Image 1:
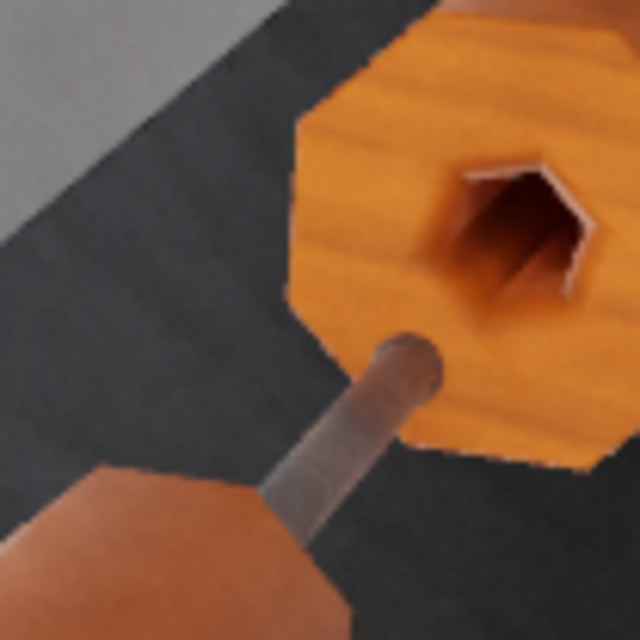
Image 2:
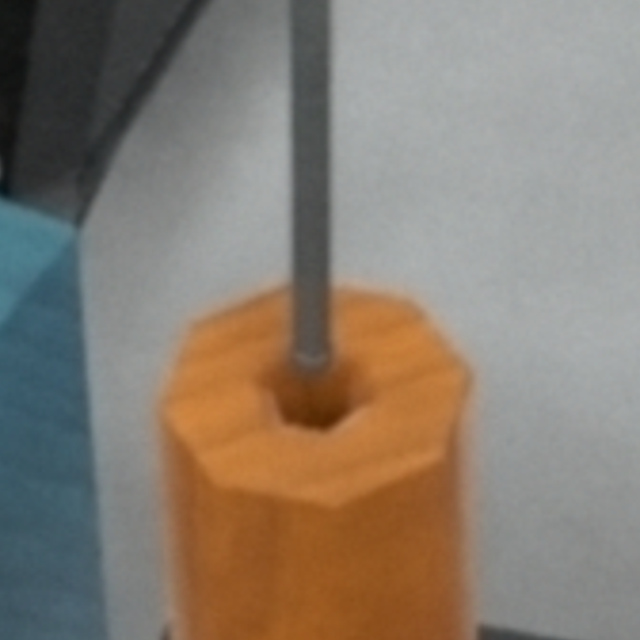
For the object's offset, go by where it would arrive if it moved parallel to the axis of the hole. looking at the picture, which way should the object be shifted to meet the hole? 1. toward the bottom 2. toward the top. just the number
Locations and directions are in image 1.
2
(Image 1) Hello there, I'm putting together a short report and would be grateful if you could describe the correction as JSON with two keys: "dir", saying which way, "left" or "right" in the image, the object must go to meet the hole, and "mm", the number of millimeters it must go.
{"dir": "right", "mm": 2.8}
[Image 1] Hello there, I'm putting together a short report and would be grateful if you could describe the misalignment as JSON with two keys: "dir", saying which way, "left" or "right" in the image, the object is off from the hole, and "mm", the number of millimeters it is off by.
{"dir": "left", "mm": 2.8}
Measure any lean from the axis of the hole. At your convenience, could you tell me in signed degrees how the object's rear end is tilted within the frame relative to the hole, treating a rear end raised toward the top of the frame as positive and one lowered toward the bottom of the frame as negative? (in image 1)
+3°
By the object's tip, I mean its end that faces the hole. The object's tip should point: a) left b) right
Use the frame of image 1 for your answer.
b
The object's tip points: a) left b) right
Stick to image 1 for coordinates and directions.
a
